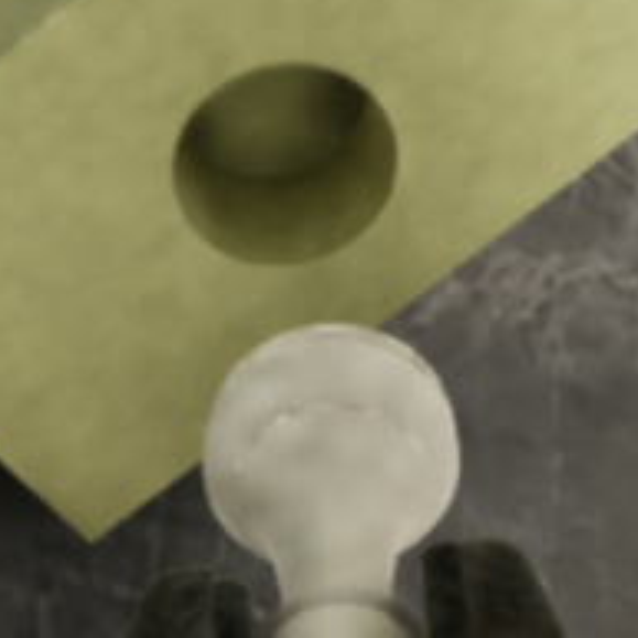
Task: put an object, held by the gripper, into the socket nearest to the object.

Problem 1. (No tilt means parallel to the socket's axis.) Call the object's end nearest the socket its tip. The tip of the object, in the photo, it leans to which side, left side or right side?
right
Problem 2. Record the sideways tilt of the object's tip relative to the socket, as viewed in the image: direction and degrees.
Right, 5°
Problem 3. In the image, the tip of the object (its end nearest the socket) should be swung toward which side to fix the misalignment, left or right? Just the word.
left
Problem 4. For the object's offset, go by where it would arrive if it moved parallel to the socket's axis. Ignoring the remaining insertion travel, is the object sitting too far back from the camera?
Yes.
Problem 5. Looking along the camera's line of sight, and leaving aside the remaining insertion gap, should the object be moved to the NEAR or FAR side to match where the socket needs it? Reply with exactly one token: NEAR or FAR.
NEAR
